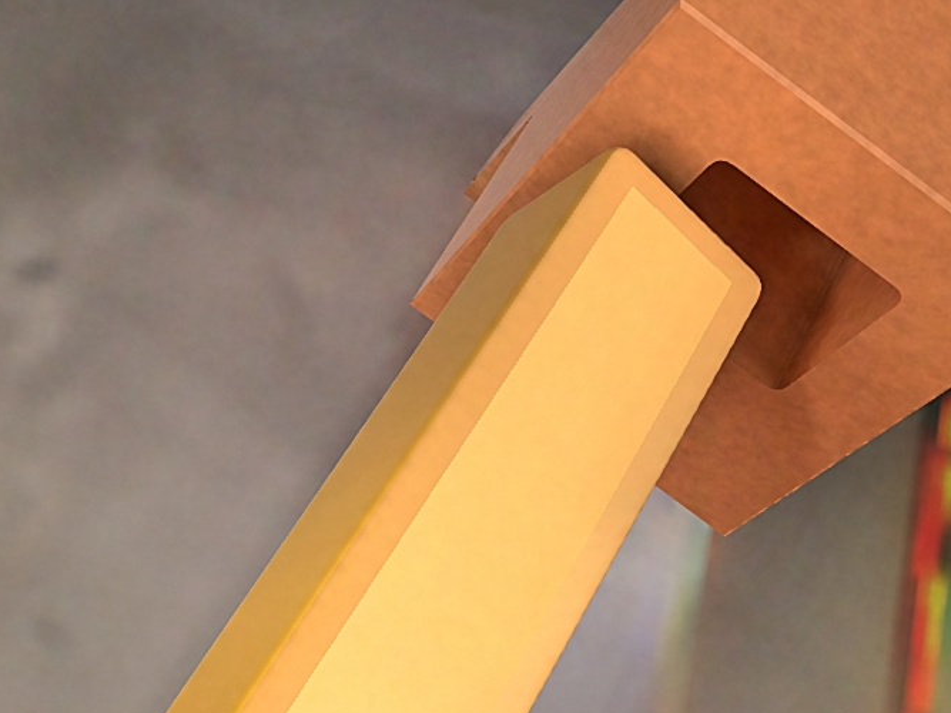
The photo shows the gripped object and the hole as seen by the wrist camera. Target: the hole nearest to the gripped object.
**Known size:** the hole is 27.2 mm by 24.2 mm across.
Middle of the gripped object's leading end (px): (634, 244)
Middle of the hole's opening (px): (750, 280)
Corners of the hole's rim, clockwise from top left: (605, 266), (720, 154), (908, 296), (776, 394)
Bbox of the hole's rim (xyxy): [605, 154, 908, 394]
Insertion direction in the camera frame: [0.50, -0.74, 0.45]
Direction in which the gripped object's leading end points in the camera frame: [0.53, -0.77, 0.37]
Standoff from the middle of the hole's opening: 4 mm
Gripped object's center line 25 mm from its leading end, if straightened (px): (552, 385)
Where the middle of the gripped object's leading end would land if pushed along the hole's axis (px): (646, 225)
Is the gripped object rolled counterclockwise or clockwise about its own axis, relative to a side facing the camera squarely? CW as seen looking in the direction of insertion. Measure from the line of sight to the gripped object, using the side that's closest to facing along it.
Clockwise
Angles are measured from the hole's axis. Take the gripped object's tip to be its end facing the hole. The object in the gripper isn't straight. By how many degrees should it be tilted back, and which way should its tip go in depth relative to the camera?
5°, tip away from the camera
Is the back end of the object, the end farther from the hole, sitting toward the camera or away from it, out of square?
Away from it
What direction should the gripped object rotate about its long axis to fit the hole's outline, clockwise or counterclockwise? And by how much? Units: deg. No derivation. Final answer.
9° counterclockwise
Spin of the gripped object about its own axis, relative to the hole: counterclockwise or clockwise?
Clockwise
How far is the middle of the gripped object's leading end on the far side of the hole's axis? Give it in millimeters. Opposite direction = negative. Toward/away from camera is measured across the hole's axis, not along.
-1
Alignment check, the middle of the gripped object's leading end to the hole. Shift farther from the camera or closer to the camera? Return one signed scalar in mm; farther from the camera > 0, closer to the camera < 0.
1
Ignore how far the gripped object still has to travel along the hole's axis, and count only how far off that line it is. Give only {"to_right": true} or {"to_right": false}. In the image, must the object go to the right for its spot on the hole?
{"to_right": true}
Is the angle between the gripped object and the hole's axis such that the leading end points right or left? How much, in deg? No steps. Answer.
1° right
